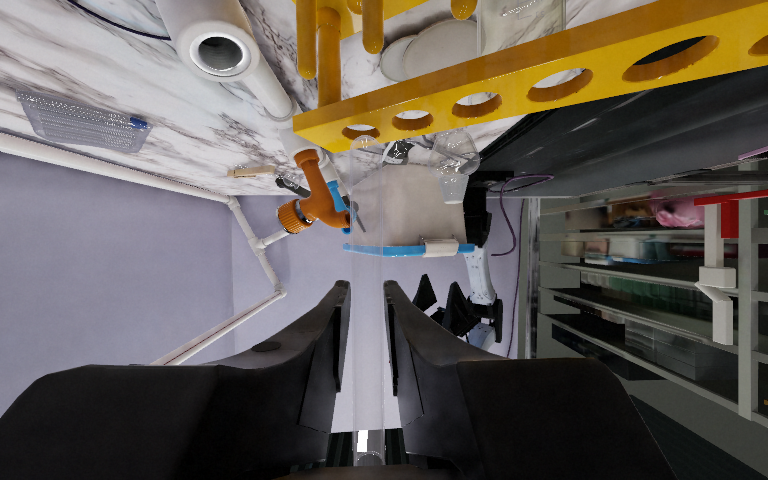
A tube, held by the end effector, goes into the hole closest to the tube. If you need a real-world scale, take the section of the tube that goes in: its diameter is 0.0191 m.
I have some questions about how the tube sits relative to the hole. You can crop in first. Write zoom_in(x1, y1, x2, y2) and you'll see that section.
zoom_in(290, 80, 460, 250)
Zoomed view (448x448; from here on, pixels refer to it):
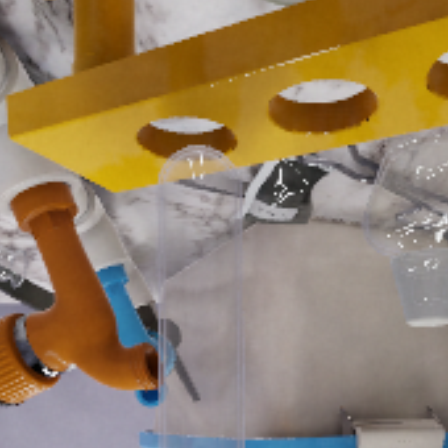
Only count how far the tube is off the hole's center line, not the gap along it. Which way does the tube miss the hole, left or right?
right
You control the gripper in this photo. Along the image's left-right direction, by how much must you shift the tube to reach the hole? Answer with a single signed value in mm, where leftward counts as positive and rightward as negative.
+2.8 mm
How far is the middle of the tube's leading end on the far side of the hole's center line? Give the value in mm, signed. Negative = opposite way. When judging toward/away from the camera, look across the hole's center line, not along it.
3.3
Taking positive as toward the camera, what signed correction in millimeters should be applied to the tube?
+3.3 mm
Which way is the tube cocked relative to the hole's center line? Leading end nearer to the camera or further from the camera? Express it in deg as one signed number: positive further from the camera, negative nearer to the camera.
0
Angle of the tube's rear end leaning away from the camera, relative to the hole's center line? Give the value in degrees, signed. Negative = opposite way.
0
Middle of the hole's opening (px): (186, 141)
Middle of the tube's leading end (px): (199, 149)
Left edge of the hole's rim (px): (137, 140)
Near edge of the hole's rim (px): (186, 117)
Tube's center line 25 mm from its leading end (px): (200, 257)
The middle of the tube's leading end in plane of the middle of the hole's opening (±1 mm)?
Yes
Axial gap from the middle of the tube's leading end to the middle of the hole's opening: 0.4 mm
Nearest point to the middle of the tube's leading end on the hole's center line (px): (187, 142)
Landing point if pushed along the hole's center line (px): (199, 147)
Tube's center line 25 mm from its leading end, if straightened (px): (200, 258)
